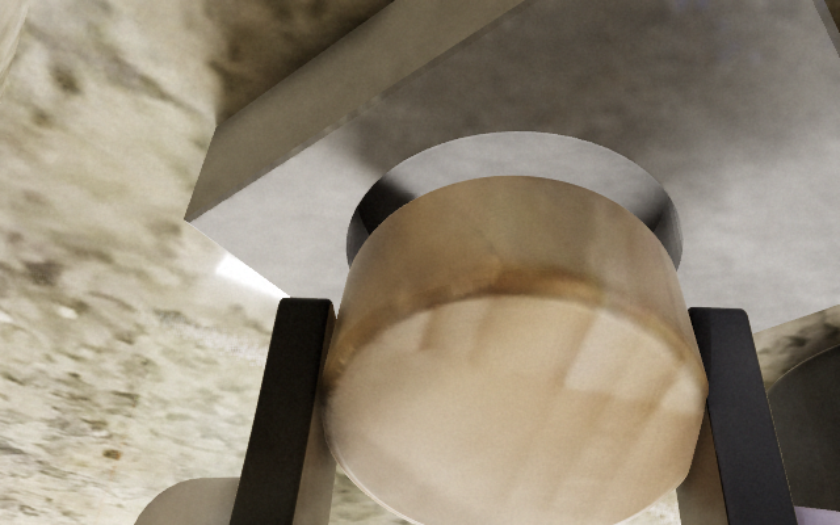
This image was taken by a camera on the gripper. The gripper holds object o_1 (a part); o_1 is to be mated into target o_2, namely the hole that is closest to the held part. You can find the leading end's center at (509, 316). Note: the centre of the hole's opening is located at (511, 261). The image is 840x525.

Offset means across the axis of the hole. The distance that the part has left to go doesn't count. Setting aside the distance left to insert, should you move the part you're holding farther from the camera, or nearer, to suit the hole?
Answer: Farther
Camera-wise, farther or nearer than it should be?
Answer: Nearer
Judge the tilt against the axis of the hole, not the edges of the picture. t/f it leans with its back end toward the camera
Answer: true
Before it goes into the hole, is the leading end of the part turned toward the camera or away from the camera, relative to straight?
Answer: away
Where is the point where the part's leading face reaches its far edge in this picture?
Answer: (511, 428)
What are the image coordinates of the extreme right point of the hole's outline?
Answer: (681, 257)
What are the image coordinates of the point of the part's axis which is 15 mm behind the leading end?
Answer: (509, 389)
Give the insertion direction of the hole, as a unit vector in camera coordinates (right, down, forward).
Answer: [0.06, -0.75, 0.66]
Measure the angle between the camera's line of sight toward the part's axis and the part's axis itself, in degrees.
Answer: 41
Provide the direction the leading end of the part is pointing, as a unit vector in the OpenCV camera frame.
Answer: [0.08, -0.60, 0.80]
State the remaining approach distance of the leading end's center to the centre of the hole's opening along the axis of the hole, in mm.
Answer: 13.1 mm
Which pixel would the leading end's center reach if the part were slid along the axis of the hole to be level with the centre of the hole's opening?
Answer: (507, 251)
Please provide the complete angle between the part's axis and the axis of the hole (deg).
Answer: 12
